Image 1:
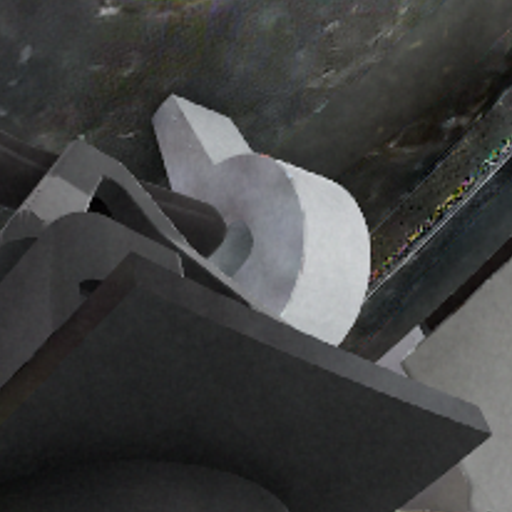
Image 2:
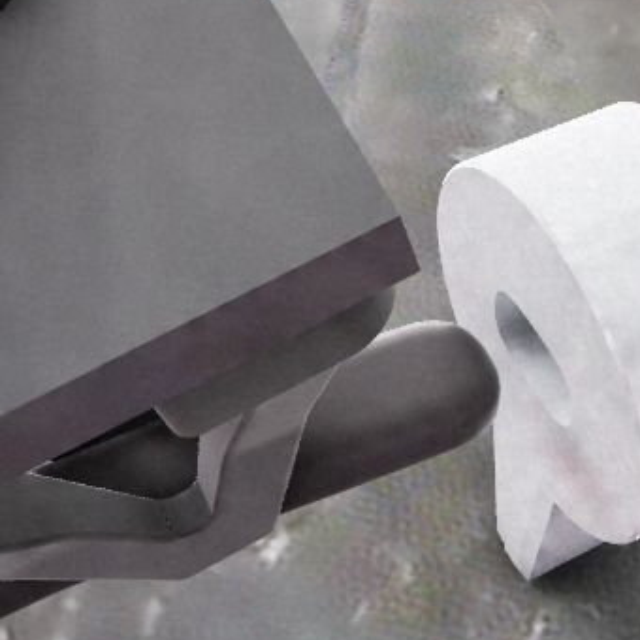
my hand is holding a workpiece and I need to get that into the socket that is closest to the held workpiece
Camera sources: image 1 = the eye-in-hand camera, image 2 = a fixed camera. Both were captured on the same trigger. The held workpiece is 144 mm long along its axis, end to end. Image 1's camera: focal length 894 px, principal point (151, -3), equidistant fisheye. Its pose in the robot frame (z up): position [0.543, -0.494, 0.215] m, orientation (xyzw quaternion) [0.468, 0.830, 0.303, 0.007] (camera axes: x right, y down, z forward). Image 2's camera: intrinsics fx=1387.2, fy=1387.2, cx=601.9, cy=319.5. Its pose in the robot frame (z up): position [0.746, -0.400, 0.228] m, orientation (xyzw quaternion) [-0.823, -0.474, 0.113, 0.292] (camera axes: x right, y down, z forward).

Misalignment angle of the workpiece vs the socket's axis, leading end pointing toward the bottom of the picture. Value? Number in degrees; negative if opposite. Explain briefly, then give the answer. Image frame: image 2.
Leading end at (489, 364)
30 mm back along its center line: (288, 439)
If it were straight, that would be at (292, 452)
The difference has a component of 13.6 px toward the top of the picture
At about 7.5 px/mm, that's 13.6 / 7.5 = 1.8 mm
Its back end leans asin(1.8 / 30) = 3° that way, so its leading end points toward the bottom of the picture
=> 3
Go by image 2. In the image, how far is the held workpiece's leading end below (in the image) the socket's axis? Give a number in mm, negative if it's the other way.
-1.7
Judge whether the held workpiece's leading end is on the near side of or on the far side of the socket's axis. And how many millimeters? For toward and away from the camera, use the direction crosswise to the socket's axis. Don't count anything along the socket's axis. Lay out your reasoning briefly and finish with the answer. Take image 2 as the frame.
Image 2: leading end at (489, 364), socket at (532, 358)
Image 1: leading end at (214, 242), socket at (225, 256)
Let g be the gap along the axis, d the offset away from image 2's camera, and s the offset downward in image 2
s ≈ -1.7 mm
In image 2 it looks 5.8 mm out along the axis: 0.95 g + 0.32 d = 5.8
In image 1 it looks -2.8 mm across the axis (down is positive): -0.92 d + 0.4 s = -2.8
Solving: g = 5.3 mm, d = 2.3 mm
=> 2.3 mm to the far side
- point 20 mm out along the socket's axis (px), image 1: (167, 239)
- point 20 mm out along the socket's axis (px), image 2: (405, 415)
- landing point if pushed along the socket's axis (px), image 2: (522, 349)
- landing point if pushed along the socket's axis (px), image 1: (229, 246)
